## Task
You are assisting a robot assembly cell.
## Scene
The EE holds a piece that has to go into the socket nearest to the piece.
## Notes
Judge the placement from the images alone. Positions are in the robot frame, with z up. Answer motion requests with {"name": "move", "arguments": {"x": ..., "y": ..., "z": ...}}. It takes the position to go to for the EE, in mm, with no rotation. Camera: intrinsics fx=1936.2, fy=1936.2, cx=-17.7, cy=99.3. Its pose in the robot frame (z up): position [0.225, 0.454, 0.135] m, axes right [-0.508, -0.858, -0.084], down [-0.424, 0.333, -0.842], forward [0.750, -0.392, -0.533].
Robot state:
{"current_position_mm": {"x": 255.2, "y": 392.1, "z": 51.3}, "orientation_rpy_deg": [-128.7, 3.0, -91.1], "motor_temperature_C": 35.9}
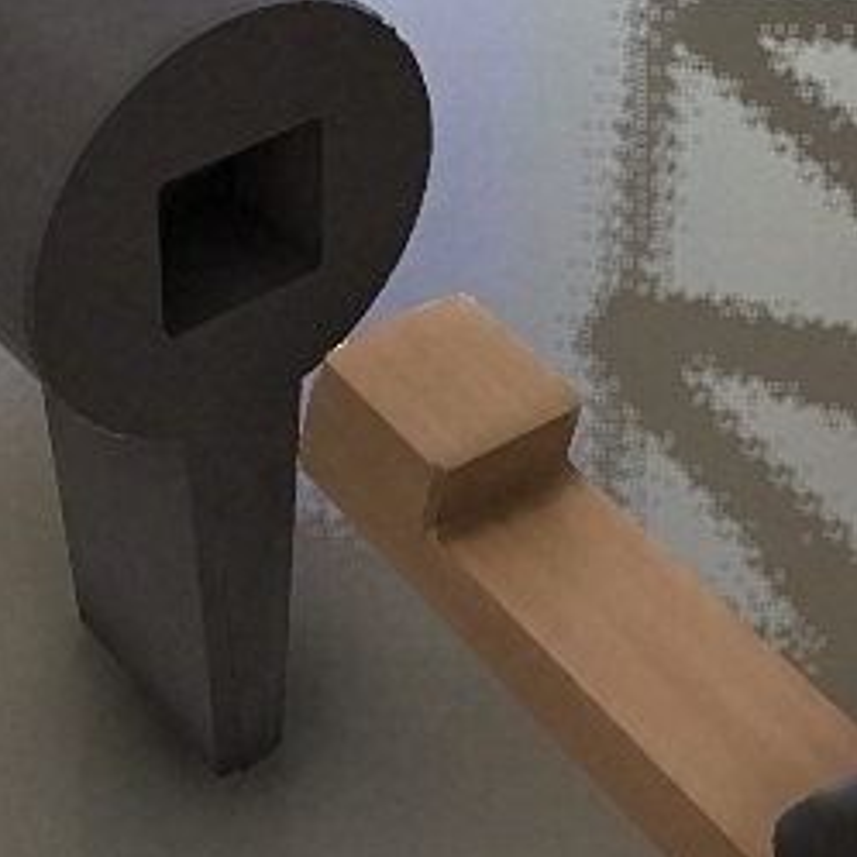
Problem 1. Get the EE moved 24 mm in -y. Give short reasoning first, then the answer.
Now at {"x": 255.2, "y": 392.1, "z": 51.3}
Move by {"x": 0.0, "y": -24.0, "z": 0.0}
x: 255.2 + 0.0 = 255.2
y: 392.1 - 24.0 = 368.1
z: 51.3 + 0.0 = 51.3
Final answer: {"name": "move", "arguments": {"x": 255.2, "y": 368.1, "z": 51.3}}
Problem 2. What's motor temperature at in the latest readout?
35.9 C
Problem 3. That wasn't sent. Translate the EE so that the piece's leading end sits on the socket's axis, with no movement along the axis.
{"name": "move", "arguments": {"x": 255.2, "y": 389.6, "z": 51.4}}
